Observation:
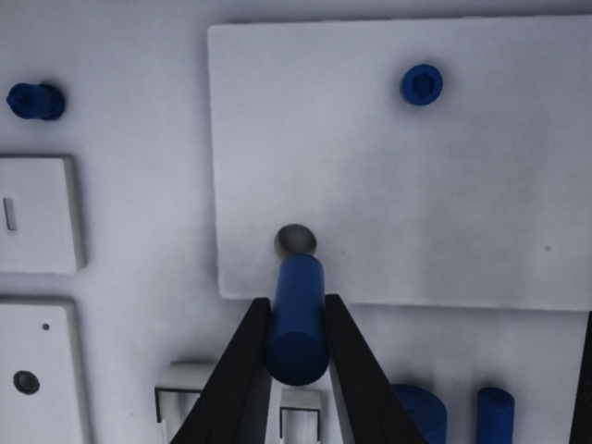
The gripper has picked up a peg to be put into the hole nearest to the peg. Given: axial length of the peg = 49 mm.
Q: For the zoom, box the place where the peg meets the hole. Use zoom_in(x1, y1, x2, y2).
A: zoom_in(180, 190, 420, 430)
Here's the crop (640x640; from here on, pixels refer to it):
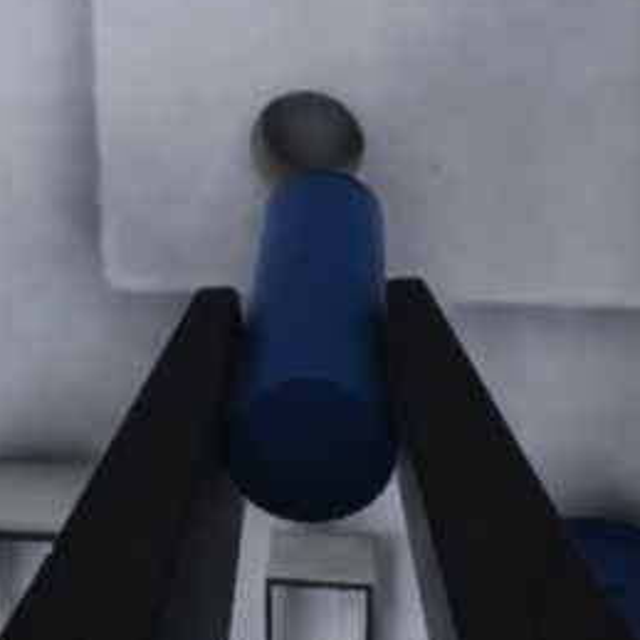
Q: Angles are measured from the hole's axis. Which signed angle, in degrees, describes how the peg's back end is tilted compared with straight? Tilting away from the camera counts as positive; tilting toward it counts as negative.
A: +4.9°
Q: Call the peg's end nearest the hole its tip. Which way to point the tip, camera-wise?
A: Away from the camera.
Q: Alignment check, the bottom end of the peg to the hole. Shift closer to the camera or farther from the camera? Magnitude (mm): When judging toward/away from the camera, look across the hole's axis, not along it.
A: Closer, 3 mm
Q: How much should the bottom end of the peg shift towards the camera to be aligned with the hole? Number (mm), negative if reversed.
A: 3
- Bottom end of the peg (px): [323, 223]
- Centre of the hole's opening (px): [306, 146]
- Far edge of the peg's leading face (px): [306, 275]
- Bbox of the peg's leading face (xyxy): [262, 168, 383, 277]
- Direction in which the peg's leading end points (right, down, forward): [0.04, -0.33, 0.94]
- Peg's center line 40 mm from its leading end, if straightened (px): [287, 360]
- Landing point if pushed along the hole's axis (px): [335, 176]
